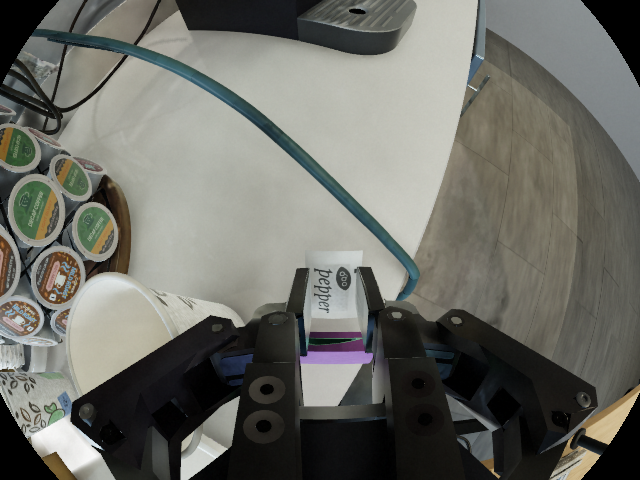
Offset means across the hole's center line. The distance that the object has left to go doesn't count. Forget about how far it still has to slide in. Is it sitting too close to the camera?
No
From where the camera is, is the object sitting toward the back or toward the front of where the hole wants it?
back
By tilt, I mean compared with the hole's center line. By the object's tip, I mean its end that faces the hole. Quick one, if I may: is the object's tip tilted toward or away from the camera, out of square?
Toward
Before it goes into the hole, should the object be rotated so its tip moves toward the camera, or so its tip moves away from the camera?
It should be rotated so its tip moves away from the camera.
